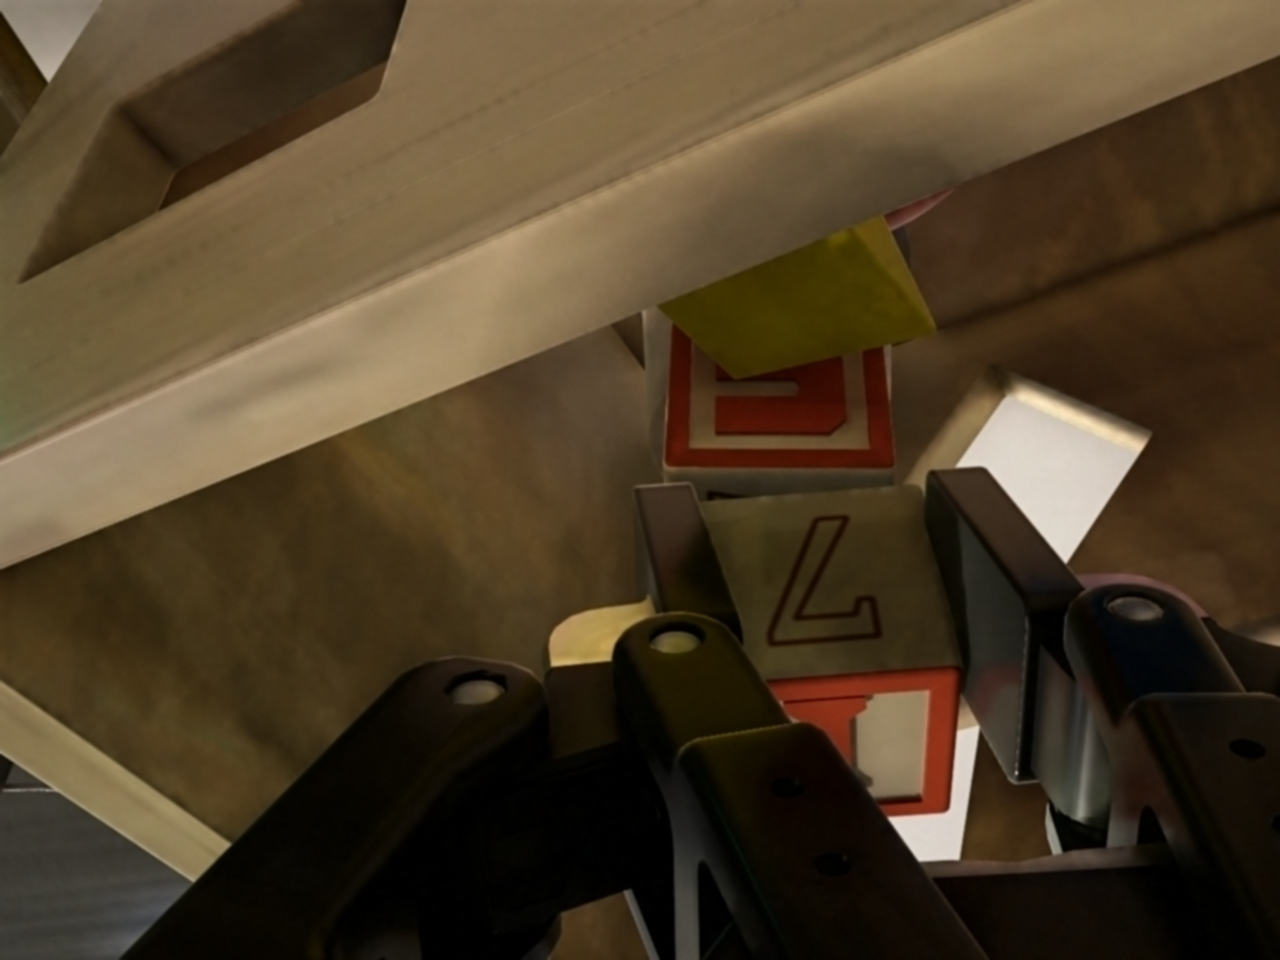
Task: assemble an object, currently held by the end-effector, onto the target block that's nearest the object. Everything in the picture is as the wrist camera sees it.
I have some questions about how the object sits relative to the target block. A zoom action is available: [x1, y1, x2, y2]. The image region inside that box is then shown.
[580, 360, 1070, 850]
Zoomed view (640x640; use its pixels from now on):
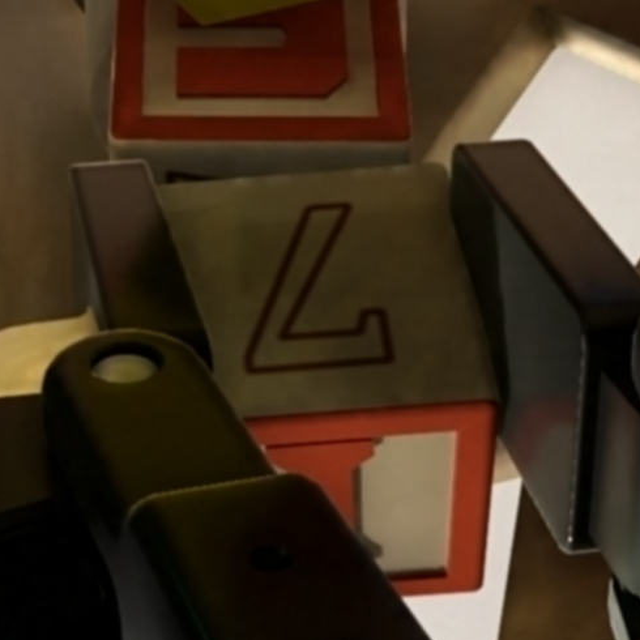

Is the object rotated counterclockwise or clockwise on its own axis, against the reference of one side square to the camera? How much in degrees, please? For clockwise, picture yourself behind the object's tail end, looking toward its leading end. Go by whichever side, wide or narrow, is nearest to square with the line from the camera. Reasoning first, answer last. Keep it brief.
Across its leading end, its midline runs from (148, 284) to (441, 260)
Square to the camera, that would run from (149, 291) to (441, 253)
So it's rolled about 4° clockwise
Final answer: 4° clockwise

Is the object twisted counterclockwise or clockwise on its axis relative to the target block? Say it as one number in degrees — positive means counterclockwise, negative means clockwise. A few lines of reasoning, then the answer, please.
Across its leading end, its midline runs from (148, 284) to (441, 260)
Matched to the target block, that would run from (148, 279) to (441, 265)
So it's rolled about 3° counterclockwise
Final answer: 3

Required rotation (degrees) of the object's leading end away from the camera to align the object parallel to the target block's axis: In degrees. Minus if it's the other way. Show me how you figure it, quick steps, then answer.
If it were straight, the object would be seen about 49° from end-on
It's seen about 48° from end-on
Its tail end leans 49 - 48 = 1° closer to the camera, so its leading end points farther from the camera
Final answer: -1

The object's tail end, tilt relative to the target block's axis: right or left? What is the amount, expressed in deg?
4° right

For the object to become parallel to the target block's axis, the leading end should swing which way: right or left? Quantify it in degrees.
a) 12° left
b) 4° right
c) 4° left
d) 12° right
b

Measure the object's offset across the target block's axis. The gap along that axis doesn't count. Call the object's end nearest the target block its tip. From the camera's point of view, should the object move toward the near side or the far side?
Toward the near side.

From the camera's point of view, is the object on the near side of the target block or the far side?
The far side.

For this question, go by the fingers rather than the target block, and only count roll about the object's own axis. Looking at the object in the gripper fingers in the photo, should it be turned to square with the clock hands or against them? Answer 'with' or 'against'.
with

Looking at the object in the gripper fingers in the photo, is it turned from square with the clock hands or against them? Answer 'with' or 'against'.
against
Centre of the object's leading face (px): (294, 272)
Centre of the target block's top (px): (257, 241)
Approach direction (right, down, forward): [0.05, -0.72, 0.70]
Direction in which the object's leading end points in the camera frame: [-0.02, -0.69, 0.72]
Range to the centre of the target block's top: 19.6 cm
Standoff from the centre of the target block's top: 3.0 mm
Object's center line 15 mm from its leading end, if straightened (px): (298, 389)
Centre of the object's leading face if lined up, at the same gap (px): (257, 263)
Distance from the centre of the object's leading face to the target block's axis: 4.1 mm
